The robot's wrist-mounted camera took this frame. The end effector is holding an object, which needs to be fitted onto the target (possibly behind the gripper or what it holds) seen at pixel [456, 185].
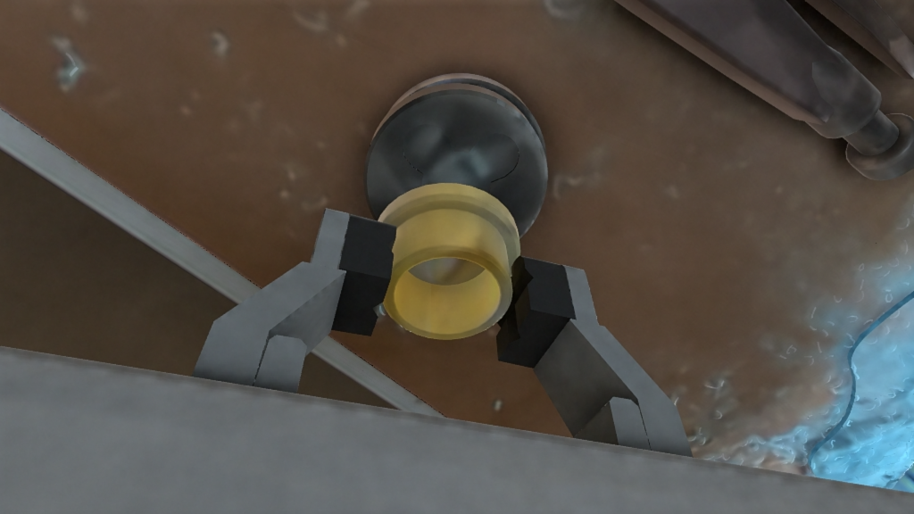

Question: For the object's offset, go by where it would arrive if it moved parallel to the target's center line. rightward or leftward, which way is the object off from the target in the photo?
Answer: leftward
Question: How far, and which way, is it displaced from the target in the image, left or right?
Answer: 4.1 mm left
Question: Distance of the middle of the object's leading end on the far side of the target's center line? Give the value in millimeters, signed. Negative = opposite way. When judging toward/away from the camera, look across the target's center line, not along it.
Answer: 5.2
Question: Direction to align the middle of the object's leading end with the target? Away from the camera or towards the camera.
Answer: towards
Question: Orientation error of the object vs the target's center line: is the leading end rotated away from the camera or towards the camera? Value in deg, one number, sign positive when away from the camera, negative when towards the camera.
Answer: -12
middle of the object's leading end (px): (446, 244)
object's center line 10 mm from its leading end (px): (446, 273)
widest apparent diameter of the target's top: 185 px
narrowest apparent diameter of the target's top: 175 px
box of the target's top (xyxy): [363, 90, 548, 266]
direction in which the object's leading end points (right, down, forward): [-0.03, -0.64, 0.77]
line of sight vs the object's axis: 39 degrees
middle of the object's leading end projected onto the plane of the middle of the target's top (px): (443, 204)
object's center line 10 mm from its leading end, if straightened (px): (447, 265)
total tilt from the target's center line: 13 degrees
